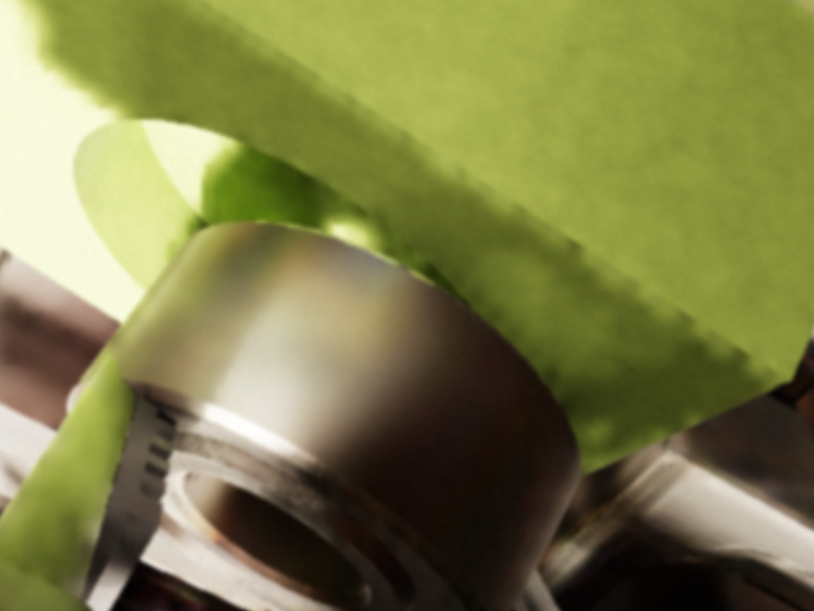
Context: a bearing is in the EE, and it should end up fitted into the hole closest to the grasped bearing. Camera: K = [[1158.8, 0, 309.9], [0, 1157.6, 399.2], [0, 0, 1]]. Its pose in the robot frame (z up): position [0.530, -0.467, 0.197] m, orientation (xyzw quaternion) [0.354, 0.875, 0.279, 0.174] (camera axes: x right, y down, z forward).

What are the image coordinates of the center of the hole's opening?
[284, 301]

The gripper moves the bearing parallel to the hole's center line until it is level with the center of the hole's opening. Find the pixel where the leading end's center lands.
[381, 358]

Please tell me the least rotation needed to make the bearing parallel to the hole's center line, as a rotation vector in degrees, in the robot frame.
[-2, 3, 1]

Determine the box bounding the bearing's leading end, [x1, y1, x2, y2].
[177, 214, 584, 513]

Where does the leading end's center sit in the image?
[369, 379]

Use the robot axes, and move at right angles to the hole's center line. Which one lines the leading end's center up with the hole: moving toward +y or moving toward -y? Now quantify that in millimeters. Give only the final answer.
-y, 11.3 mm

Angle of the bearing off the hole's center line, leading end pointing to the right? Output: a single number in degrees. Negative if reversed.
+1

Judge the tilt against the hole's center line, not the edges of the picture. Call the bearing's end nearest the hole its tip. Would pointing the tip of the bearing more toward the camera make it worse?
No

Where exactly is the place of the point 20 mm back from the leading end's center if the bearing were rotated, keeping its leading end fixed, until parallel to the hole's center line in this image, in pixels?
[277, 532]

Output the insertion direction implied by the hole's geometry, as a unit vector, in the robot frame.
[-0.59, 0.00, -0.81]

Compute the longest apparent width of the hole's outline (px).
507 px

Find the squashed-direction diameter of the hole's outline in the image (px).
200 px

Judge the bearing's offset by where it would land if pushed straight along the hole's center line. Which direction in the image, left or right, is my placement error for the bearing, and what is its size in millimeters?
Right, 12.5 mm

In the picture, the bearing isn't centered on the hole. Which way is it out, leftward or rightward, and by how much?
Rightward, 12.5 mm

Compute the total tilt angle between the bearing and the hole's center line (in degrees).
4°
